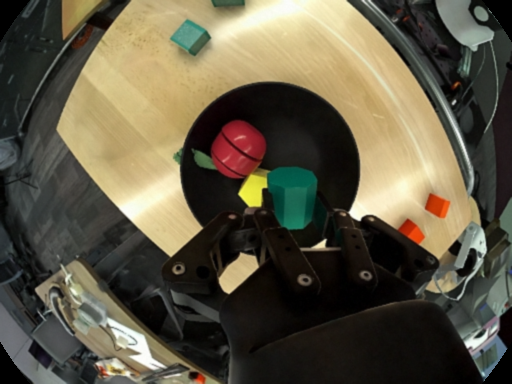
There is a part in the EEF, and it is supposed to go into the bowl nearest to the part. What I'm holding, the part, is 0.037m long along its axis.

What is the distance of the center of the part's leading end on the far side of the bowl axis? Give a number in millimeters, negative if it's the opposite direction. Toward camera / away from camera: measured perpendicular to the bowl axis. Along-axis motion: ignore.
9.3
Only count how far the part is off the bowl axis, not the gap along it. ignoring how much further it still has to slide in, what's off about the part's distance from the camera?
it's too far
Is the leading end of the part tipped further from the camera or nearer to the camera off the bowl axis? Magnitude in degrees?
12 degrees nearer
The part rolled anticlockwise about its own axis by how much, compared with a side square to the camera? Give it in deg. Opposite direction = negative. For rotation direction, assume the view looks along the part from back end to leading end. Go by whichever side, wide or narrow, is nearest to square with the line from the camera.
-17
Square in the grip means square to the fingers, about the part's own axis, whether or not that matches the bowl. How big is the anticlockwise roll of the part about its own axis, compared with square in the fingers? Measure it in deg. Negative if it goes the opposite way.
5
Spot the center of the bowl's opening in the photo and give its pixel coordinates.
(270, 177)
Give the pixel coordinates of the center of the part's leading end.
(287, 186)
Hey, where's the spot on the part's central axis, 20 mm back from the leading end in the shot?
(291, 198)
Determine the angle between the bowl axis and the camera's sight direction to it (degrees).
14
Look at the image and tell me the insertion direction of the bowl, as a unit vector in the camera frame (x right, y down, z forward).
[0.05, -0.31, 0.95]
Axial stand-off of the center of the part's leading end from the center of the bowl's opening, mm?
Unclear from nearly end-on: roughly 0 to 8 mm. A look from the side would help.
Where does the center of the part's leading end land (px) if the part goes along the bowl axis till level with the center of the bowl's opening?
(286, 184)
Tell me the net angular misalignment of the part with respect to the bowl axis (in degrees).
12
